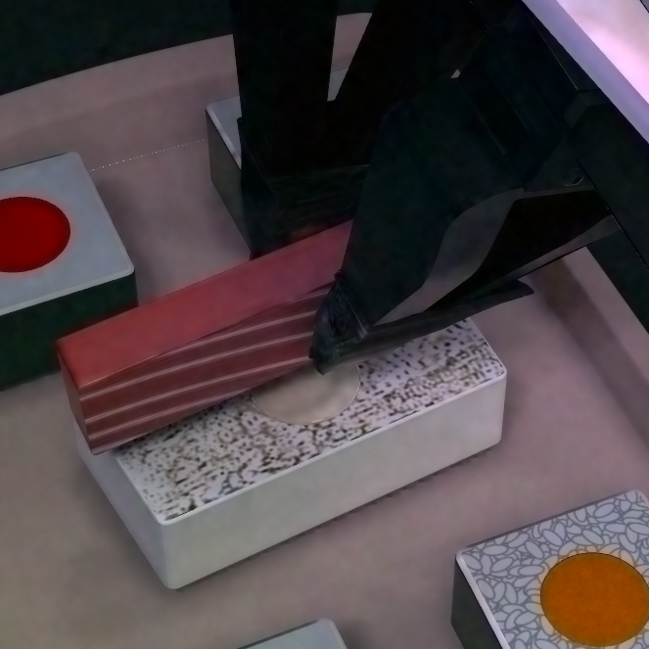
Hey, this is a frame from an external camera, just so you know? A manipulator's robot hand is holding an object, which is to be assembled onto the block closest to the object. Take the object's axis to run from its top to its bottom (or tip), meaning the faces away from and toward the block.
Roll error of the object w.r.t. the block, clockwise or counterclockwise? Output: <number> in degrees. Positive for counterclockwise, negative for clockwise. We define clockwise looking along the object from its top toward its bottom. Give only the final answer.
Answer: -1
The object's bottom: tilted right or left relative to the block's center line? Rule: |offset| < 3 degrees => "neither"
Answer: neither
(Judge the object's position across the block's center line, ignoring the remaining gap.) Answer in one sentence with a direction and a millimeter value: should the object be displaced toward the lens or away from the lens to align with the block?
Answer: It should be displaced 2 mm away from the lens.
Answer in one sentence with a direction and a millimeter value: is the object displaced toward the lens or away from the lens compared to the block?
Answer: It is displaced 2 mm toward the lens.
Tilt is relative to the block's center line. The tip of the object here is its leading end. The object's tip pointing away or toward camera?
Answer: away
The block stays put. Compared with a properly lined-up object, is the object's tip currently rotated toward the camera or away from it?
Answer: The tip is rotated 12° away from the camera.
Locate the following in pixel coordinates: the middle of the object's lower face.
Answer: (285, 348)
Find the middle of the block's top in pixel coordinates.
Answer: (293, 376)
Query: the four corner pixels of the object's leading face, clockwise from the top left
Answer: (71, 411), (462, 247), (487, 288), (93, 457)
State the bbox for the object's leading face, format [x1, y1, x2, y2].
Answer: [71, 247, 487, 457]
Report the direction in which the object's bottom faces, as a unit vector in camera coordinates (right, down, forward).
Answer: [-0.07, 0.52, 0.85]
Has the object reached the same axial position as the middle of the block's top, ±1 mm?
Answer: No
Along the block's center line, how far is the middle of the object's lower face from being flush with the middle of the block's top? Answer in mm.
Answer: 10 mm
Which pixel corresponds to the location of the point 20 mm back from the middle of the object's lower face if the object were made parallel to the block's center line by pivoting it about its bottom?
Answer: (282, 270)
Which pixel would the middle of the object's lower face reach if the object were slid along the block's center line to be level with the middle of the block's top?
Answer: (286, 385)
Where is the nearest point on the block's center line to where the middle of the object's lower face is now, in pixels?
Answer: (292, 339)
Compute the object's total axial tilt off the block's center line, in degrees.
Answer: 12 degrees
